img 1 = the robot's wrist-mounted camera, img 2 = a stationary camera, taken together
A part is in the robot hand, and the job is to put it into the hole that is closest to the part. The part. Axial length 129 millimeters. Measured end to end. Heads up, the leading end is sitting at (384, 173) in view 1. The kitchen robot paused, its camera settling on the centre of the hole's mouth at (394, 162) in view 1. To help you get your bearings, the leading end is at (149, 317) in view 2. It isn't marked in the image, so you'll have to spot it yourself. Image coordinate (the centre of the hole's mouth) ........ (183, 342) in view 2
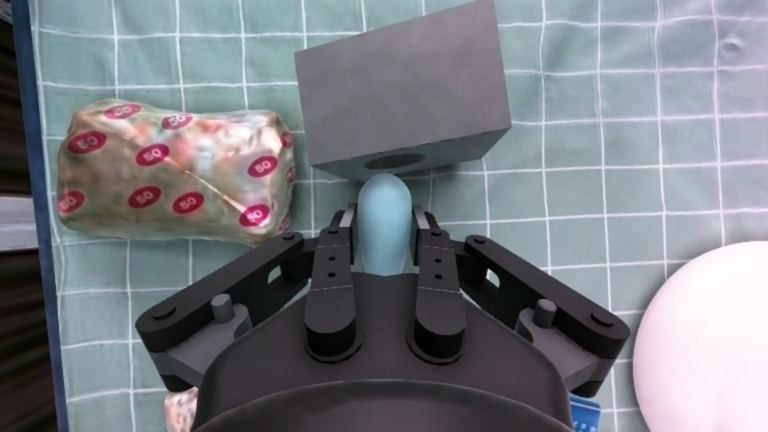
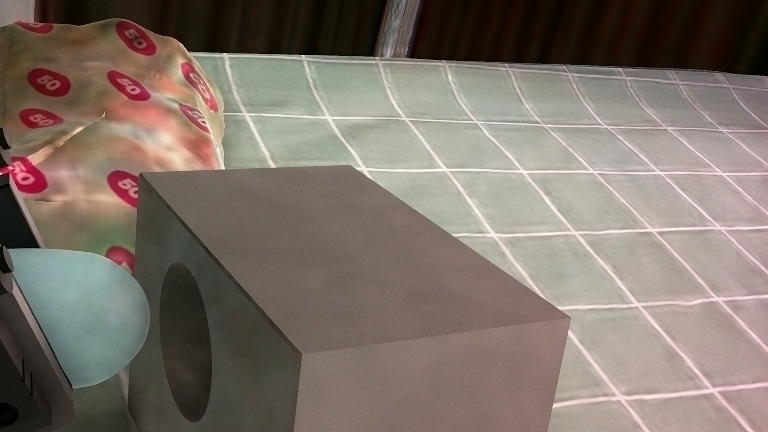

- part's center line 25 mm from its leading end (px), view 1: (384, 216)
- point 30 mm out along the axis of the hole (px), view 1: (401, 212)
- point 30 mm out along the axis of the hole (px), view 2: (46, 358)
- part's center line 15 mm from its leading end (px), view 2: (80, 318)
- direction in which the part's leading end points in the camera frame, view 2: [0.93, 0.02, 0.38]
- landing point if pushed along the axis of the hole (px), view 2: (176, 314)
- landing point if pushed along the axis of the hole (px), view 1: (383, 162)
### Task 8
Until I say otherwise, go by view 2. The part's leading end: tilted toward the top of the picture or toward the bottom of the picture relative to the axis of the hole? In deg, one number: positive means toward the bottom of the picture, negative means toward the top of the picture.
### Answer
+5
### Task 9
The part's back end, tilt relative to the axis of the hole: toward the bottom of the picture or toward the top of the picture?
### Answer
up
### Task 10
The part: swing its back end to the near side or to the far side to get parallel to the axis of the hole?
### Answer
near side
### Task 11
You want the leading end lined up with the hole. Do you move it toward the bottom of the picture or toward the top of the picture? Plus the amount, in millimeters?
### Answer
down, 6.5 mm
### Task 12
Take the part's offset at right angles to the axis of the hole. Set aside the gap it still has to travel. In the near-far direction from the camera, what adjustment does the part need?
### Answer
Move it nearer the camera.
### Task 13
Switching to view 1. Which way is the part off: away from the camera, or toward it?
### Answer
toward
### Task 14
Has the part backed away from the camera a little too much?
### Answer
No
